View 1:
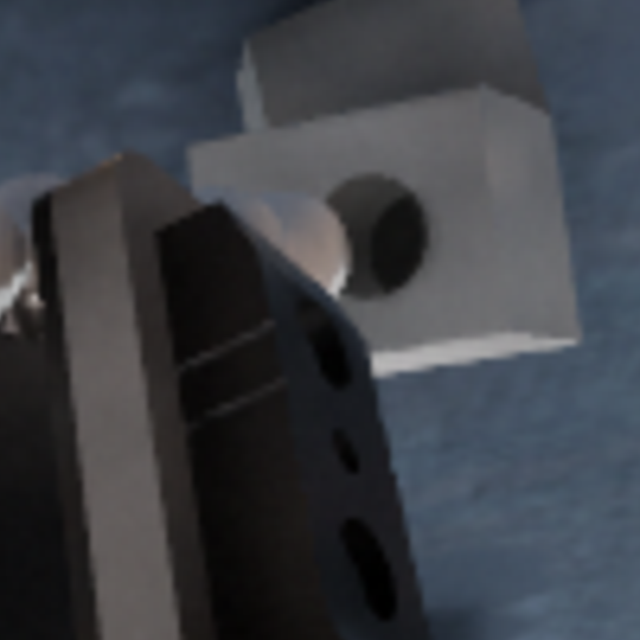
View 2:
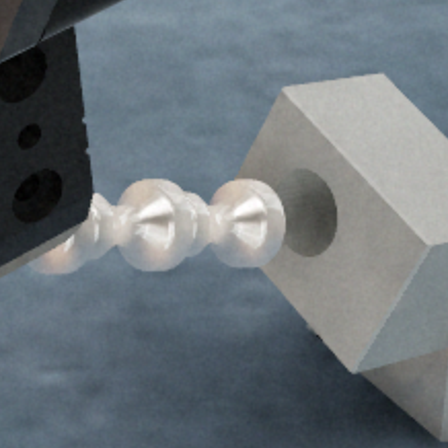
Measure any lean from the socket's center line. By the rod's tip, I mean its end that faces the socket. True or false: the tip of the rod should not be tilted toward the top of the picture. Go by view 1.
True
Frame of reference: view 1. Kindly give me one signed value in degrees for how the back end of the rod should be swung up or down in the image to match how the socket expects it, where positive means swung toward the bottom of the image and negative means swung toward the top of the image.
-4°
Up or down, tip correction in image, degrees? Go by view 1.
Down 4°
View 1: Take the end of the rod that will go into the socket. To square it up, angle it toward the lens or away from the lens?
Toward the lens
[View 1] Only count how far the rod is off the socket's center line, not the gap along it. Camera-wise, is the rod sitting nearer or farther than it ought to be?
farther
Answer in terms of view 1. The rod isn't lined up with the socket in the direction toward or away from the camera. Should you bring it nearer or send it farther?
Nearer
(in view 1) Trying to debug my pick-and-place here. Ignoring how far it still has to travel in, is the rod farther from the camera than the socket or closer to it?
Farther
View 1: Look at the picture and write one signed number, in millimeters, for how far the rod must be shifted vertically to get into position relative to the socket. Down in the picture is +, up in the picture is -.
-3.3 mm
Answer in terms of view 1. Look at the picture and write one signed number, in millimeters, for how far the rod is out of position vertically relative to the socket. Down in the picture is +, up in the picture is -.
+3.3 mm
